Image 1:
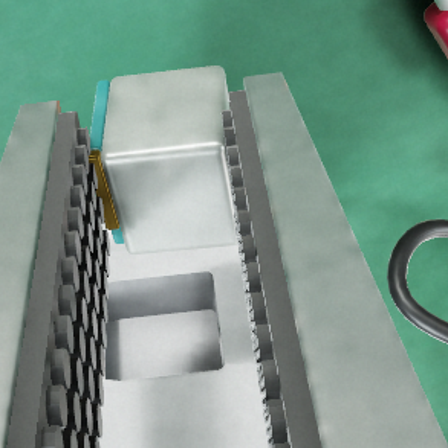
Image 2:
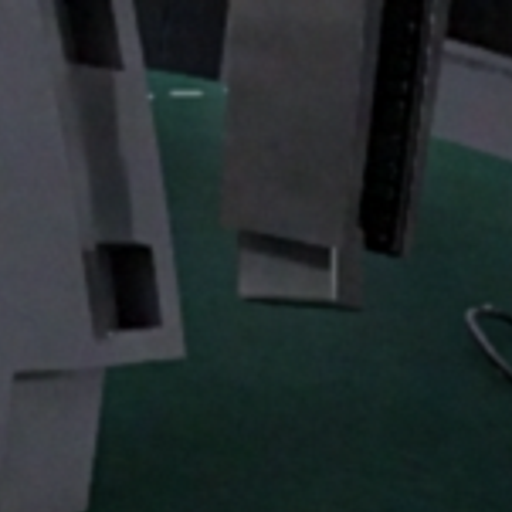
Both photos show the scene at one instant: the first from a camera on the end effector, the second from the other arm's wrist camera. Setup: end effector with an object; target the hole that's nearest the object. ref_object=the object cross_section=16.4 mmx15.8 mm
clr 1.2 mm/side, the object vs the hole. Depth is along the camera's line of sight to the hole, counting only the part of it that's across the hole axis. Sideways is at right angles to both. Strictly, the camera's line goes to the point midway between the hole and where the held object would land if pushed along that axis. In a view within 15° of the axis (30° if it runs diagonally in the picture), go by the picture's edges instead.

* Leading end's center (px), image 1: (179, 208)
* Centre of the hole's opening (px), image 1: (157, 324)
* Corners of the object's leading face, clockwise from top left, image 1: (122, 173), (239, 161), (243, 248), (113, 260)
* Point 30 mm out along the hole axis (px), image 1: (138, 191)
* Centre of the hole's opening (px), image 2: (130, 286)
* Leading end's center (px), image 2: (255, 261)
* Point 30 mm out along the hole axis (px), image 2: (272, 281)
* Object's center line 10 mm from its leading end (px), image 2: (310, 263)
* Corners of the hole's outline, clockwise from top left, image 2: (94, 242), (151, 242), (163, 329), (107, 333)
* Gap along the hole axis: 0.030 m
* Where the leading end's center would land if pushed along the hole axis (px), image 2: (112, 268)
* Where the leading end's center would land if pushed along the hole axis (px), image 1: (193, 341)

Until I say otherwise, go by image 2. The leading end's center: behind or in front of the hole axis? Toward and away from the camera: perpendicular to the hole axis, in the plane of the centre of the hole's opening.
In front

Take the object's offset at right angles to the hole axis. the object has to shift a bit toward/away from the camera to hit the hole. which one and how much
away, 5 mm

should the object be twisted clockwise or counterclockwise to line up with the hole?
counterclockwise

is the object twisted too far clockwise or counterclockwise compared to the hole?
clockwise

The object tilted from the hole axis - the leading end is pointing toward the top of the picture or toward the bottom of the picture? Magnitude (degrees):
3° up

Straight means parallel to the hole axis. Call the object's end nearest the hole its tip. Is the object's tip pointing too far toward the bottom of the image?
No

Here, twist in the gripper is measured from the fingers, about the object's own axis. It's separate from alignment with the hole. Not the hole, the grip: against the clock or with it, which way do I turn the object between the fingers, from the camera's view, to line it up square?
against

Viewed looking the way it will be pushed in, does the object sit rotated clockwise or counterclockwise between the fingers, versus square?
clockwise

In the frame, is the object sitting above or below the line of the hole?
Above

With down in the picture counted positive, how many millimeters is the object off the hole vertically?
-4 mm

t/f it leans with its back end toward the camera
false

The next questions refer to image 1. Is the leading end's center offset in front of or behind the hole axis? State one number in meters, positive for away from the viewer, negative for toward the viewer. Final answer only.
-0.004
